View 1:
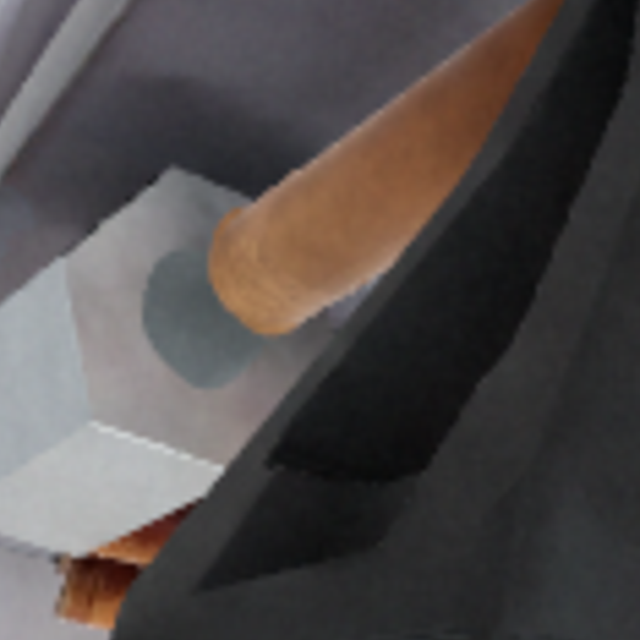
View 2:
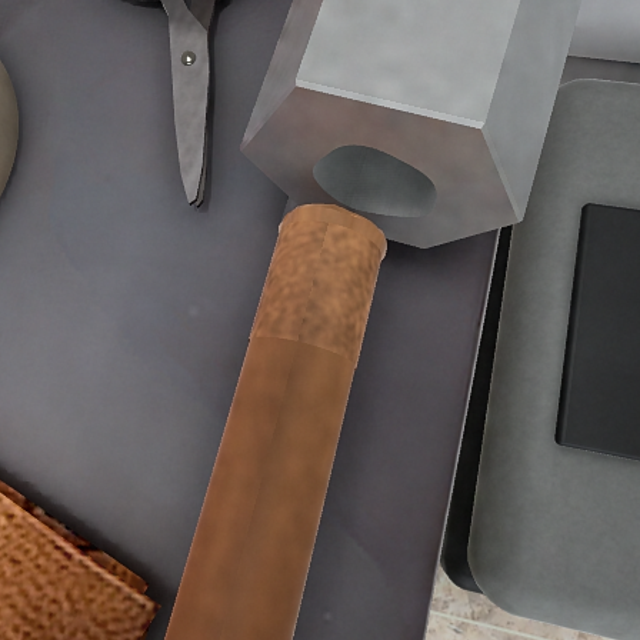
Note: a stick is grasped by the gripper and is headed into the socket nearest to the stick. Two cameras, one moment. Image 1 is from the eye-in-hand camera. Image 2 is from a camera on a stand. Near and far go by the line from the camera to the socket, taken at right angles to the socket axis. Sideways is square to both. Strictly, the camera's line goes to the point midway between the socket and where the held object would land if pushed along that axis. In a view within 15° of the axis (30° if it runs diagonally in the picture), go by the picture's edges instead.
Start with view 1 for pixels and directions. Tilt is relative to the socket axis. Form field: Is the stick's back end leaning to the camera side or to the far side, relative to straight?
The back end leans 6° to the camera side.

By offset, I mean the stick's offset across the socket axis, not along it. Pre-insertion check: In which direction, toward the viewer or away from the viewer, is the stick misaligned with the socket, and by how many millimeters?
Away from the viewer, 8.8 mm

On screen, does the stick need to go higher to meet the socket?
No

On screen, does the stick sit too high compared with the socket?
Yes

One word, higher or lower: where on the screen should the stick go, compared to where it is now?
lower
